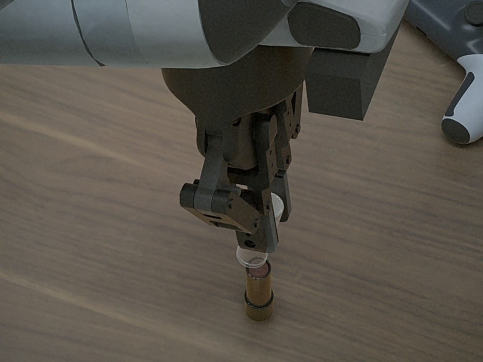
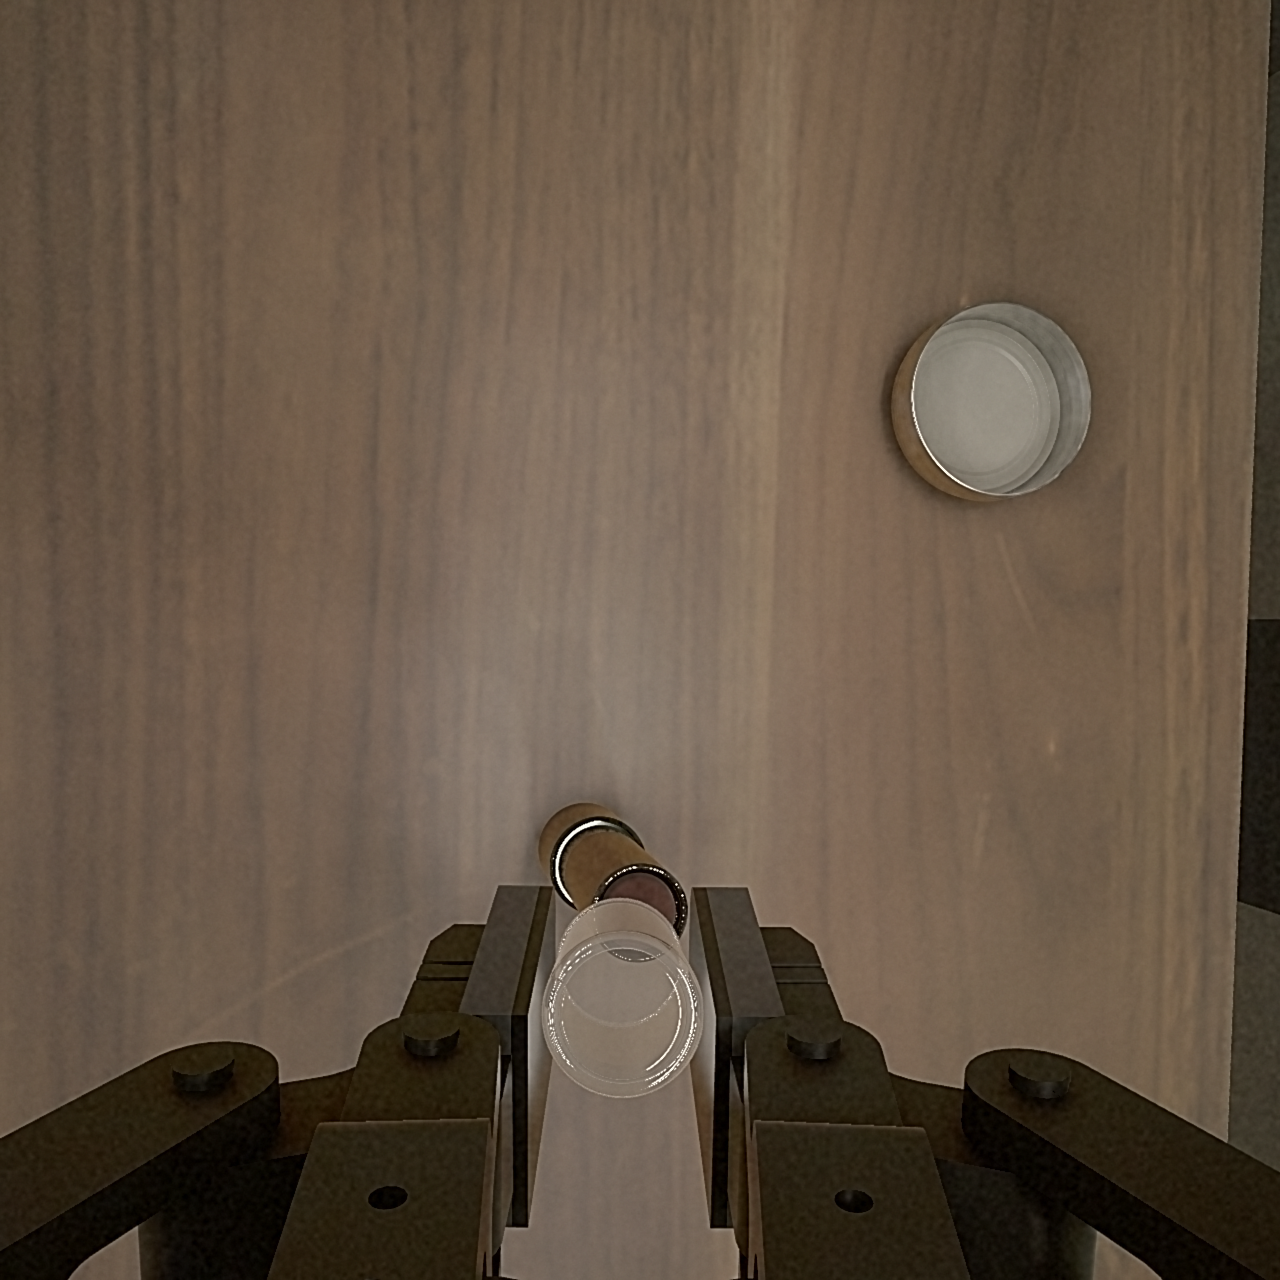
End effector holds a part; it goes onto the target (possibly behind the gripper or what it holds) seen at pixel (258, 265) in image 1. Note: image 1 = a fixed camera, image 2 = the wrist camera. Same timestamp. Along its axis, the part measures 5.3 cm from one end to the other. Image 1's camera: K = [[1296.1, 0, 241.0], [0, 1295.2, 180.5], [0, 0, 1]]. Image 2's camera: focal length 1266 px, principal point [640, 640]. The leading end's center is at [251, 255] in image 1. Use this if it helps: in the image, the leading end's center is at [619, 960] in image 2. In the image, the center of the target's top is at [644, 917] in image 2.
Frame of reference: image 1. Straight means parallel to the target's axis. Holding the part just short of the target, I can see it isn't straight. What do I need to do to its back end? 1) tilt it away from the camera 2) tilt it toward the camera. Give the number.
2

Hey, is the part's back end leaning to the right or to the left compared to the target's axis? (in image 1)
right

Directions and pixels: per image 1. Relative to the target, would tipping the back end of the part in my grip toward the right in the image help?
No

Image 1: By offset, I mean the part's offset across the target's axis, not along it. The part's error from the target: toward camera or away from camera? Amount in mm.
Away from camera, 5.7 mm.

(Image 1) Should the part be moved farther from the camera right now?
No

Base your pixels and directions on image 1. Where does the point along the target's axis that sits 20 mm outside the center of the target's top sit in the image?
[258, 250]

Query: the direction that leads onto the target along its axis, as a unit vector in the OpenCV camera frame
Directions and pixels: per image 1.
[0.02, 0.49, 0.87]

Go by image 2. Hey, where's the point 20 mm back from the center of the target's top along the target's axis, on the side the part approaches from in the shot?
[673, 951]

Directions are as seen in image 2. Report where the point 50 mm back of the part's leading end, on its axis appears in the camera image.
[622, 1010]

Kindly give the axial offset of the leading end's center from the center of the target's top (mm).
2.4 mm

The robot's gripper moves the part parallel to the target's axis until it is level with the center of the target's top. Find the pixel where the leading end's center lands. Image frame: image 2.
[617, 956]

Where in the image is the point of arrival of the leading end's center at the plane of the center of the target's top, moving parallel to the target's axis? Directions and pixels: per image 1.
[251, 256]
